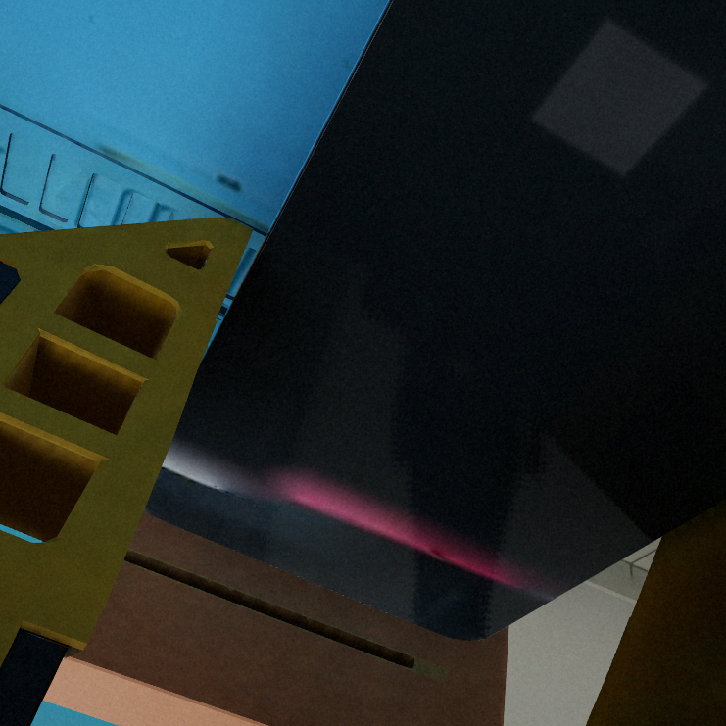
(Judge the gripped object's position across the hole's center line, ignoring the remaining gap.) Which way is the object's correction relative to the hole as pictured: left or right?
Right
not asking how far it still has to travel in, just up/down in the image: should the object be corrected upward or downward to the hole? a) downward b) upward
b
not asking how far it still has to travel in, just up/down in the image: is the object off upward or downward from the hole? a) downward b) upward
a
